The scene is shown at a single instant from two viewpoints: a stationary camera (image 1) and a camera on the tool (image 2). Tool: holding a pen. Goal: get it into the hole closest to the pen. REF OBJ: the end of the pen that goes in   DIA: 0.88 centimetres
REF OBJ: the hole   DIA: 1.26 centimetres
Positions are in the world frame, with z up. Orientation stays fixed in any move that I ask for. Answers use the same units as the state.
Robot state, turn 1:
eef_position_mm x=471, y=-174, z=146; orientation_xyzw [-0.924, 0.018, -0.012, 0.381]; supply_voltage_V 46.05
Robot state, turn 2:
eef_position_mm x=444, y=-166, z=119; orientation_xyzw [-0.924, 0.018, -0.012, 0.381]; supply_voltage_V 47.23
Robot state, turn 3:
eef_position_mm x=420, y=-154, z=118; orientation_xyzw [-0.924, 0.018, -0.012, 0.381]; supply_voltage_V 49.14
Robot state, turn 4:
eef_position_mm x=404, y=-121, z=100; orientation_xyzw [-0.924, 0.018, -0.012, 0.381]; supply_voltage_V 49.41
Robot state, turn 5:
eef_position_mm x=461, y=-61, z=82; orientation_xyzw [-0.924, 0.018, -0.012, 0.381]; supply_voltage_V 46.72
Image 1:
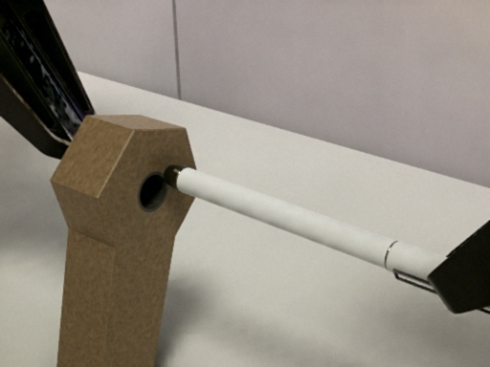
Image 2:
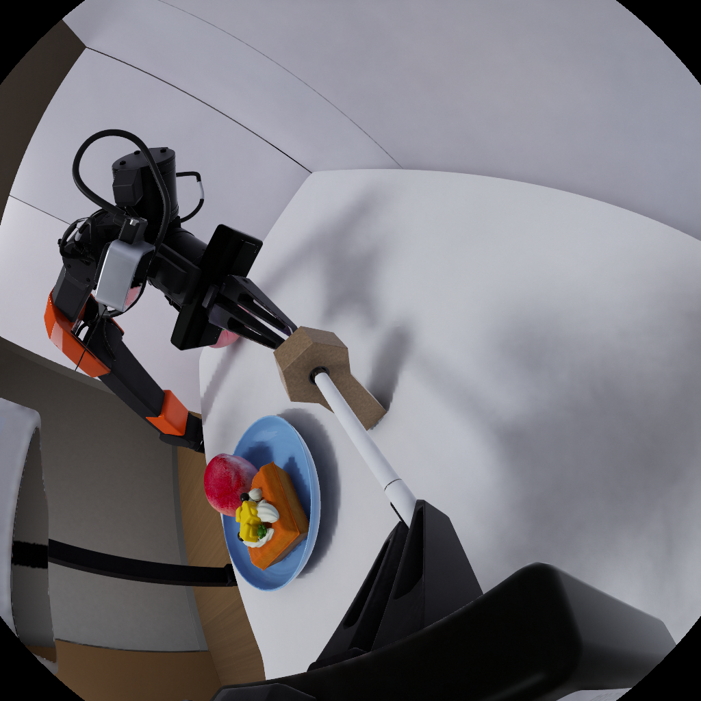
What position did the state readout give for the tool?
x=461, y=-61, z=82

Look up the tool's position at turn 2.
x=444, y=-166, z=119

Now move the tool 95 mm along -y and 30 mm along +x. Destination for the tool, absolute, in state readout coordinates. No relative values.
x=491, y=-156, z=82
